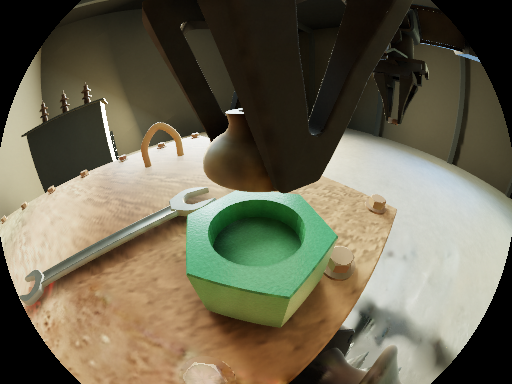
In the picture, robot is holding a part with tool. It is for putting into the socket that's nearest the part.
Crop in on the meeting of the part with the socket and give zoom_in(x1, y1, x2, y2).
zoom_in(170, 120, 360, 310)
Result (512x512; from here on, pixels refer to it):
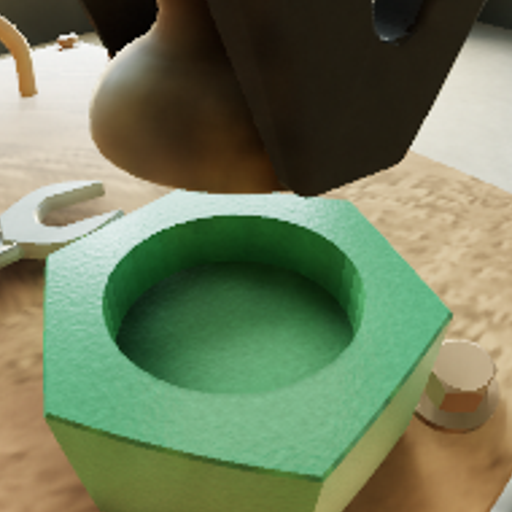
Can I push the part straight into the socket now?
Not yet. Shift the part 2.8 mm left. Then guide it straight in.
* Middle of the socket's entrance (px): (233, 286)
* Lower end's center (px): (248, 120)
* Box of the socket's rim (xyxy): [102, 214, 365, 393]
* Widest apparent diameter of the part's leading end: 308 px
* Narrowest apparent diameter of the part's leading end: 129 px
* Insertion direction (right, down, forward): [0.03, 0.86, 0.51]
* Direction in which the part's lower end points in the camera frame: [0.04, 0.85, 0.53]
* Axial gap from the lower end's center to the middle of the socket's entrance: 29.5 mm
